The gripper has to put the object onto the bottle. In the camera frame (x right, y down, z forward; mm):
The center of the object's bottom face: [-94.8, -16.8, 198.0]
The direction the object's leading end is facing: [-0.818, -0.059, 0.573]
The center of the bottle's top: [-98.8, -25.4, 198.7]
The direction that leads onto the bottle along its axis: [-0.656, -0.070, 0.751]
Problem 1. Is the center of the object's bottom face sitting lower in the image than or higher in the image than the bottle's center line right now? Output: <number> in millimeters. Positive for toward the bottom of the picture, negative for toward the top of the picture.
8
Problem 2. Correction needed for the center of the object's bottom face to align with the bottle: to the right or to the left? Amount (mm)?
2 mm left
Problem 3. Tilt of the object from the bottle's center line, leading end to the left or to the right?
Left
